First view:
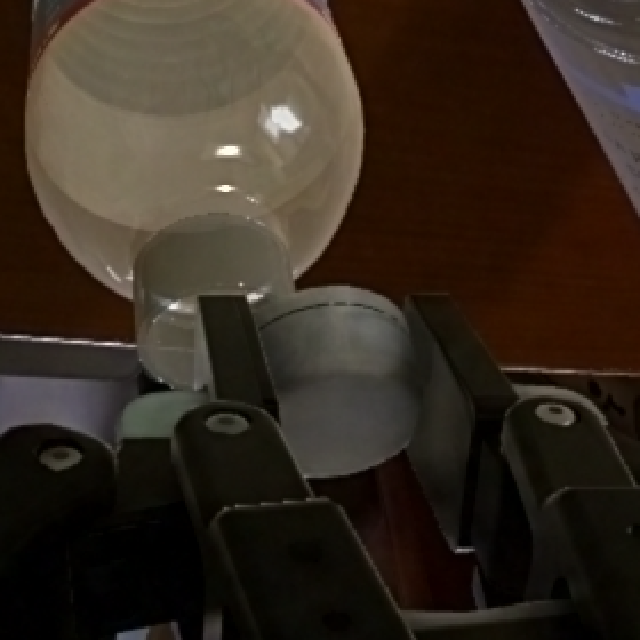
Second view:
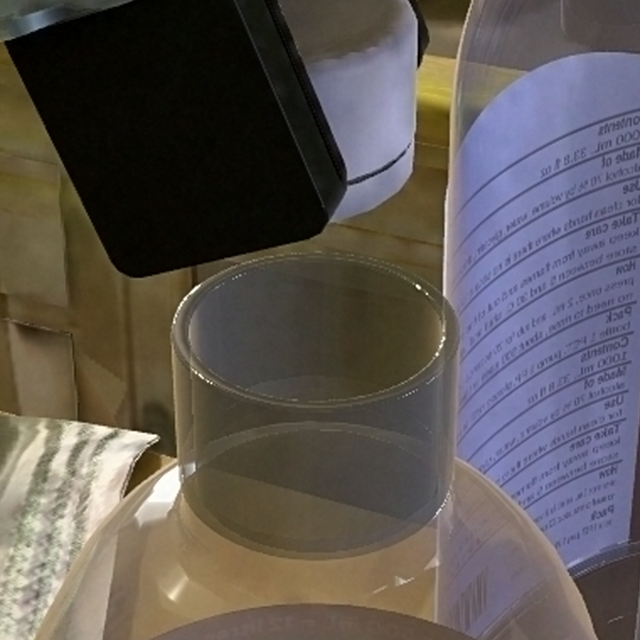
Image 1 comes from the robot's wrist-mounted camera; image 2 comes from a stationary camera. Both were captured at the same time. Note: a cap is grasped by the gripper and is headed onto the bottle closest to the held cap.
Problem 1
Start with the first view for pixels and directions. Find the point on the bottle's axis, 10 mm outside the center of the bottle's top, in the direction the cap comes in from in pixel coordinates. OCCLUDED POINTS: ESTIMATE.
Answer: [225, 391]
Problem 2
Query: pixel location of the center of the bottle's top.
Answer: [219, 341]
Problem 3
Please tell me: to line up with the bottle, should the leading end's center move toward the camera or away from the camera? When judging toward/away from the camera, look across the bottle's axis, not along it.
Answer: Away
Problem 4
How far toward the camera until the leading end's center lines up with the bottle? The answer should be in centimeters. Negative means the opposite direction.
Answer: -0.49
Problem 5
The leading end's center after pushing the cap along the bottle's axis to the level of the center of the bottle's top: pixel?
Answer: [311, 305]
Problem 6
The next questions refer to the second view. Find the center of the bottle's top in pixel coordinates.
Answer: [315, 324]
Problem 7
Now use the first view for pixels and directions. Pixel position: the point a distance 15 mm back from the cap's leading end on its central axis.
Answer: [335, 427]
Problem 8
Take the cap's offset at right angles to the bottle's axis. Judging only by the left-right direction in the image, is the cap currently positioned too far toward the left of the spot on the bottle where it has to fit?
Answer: No
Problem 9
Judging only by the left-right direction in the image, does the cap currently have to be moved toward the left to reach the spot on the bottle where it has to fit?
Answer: Yes
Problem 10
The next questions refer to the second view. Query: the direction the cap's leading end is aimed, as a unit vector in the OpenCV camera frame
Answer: [-0.01, 0.85, 0.52]
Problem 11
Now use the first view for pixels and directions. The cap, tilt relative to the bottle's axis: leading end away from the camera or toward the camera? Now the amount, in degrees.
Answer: Toward, 0.5 degrees
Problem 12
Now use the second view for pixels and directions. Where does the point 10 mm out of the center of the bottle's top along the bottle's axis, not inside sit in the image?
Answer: [315, 226]
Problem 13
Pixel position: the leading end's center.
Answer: [273, 159]
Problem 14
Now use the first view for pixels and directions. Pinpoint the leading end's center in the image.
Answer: [320, 346]
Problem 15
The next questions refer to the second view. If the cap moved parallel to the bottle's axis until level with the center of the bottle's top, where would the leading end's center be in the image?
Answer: [274, 238]
